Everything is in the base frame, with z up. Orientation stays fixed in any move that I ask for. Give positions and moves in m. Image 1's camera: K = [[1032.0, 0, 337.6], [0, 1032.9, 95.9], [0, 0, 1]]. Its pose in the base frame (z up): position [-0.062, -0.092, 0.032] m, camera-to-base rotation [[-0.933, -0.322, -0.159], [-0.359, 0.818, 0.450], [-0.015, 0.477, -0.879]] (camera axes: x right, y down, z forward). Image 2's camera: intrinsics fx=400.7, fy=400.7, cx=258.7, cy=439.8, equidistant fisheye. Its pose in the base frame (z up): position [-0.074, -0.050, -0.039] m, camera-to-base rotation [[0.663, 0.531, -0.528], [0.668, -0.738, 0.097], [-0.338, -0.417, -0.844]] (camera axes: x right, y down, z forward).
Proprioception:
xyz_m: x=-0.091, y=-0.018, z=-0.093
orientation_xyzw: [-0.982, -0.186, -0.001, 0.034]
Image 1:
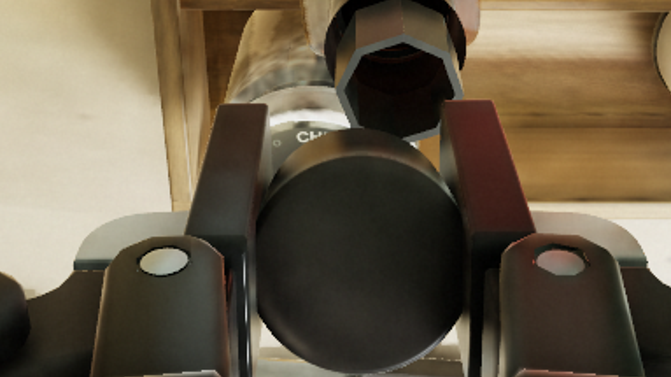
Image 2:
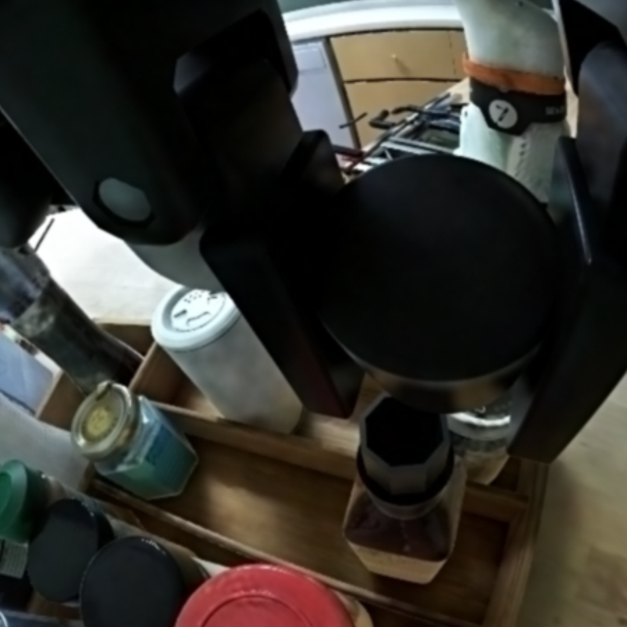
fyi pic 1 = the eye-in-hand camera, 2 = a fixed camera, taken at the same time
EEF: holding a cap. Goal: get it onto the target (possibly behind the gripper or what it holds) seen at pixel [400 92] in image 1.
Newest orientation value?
[-0.982, -0.186, -0.001, 0.034]
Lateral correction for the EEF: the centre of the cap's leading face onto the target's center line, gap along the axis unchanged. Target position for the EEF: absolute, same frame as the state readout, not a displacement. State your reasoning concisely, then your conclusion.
Now at x=-0.091, y=-0.018, z=-0.093
Move by x=-0.007, y=-0.003, z=0.000
x: -0.091 - 0.007 = -0.098
y: -0.018 - 0.003 = -0.021
z: -0.093 + 0.000 = -0.093
=> x=-0.098, y=-0.021, z=-0.093
